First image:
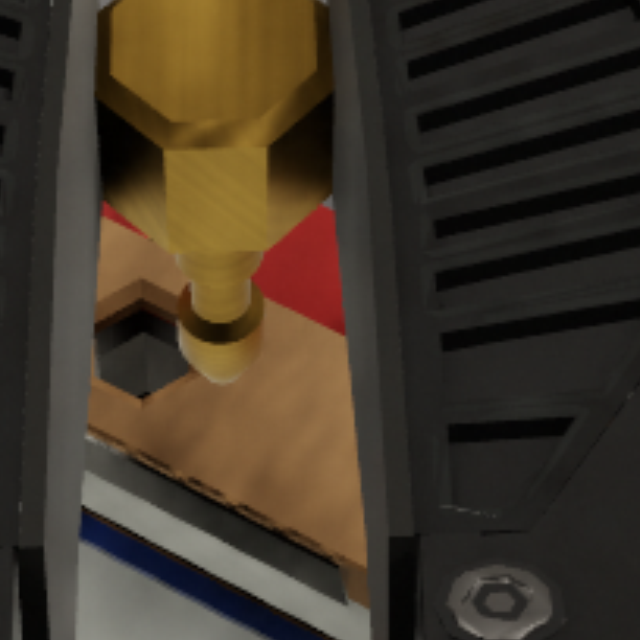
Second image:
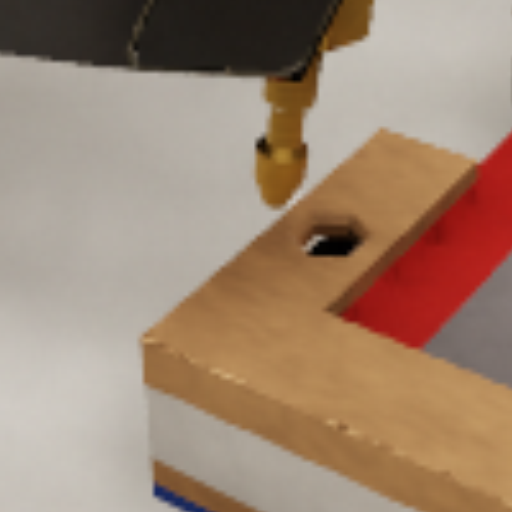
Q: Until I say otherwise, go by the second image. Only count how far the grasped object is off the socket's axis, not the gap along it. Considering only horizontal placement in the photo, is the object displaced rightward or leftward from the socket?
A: It's displaced leftward.

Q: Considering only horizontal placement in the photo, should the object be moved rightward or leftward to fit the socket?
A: It should be moved rightward.

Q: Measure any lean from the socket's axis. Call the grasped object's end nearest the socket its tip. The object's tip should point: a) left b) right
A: b

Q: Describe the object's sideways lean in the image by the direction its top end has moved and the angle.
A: Right, 9°

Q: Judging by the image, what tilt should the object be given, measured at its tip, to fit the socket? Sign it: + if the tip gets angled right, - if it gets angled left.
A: 9°

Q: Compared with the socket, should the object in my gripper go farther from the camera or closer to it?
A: It should go farther from the camera.
